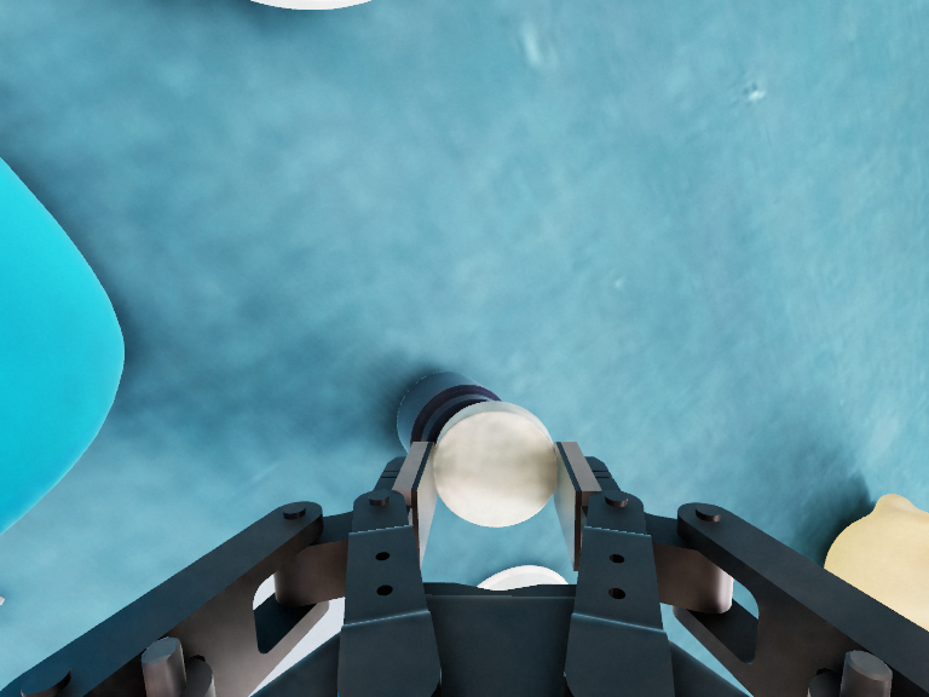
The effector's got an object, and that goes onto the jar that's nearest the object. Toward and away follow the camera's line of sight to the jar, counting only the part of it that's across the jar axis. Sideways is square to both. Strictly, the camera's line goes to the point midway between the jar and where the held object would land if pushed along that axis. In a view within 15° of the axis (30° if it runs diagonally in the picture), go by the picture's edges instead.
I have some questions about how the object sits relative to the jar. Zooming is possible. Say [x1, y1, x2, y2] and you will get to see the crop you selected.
[410, 360, 590, 540]
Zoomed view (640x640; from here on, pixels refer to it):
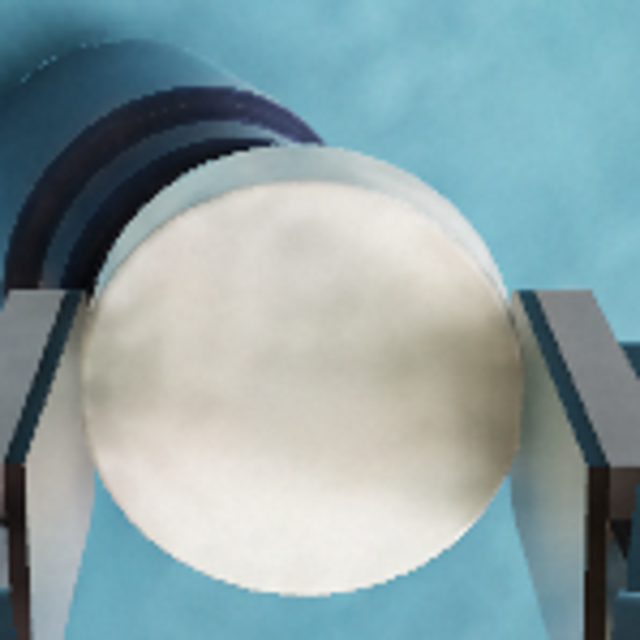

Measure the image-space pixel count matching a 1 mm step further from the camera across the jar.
8.7

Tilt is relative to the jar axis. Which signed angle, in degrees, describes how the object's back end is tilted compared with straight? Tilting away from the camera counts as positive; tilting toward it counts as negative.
-16°

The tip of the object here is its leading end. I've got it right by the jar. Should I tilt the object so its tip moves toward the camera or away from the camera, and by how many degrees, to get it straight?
Tip toward the camera, 16°

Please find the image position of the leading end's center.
(299, 344)

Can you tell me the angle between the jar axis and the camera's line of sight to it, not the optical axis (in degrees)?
32°

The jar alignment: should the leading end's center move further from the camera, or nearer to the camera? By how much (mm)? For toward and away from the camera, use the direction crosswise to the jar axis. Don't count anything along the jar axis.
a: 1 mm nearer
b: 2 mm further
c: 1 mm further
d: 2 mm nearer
d

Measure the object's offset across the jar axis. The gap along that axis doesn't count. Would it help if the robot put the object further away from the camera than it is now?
No

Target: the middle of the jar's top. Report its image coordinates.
(228, 312)

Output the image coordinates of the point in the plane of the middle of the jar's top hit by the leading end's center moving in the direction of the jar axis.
(257, 305)

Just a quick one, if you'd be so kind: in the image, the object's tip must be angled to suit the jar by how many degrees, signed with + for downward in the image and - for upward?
+19°

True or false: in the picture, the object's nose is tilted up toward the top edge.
True

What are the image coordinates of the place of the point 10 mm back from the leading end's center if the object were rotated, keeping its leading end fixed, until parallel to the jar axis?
(346, 388)

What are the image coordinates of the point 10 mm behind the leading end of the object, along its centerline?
(300, 395)

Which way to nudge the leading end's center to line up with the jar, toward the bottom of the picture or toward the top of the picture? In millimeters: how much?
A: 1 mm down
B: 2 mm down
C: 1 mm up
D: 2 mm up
B

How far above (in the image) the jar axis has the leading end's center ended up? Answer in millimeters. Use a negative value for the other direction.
2

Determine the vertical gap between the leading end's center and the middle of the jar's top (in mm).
10 mm
